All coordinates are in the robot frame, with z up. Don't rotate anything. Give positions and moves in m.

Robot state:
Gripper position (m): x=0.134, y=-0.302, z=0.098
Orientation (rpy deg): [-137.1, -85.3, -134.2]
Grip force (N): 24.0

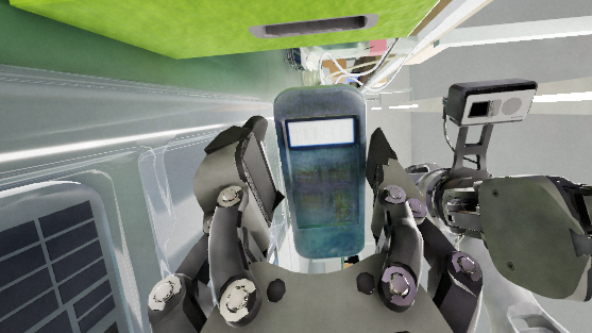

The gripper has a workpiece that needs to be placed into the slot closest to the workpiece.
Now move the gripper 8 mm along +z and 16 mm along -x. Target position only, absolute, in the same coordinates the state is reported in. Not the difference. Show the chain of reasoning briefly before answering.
Now at x=0.134, y=-0.302, z=0.098
Move by x=-0.016, y=0.000, z=0.008
x: 0.134 - 0.016 = 0.118
y: -0.302 + 0.000 = -0.302
z: 0.098 + 0.008 = 0.106
So: x=0.118, y=-0.302, z=0.106
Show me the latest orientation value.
[-137.1, -85.3, -134.2]
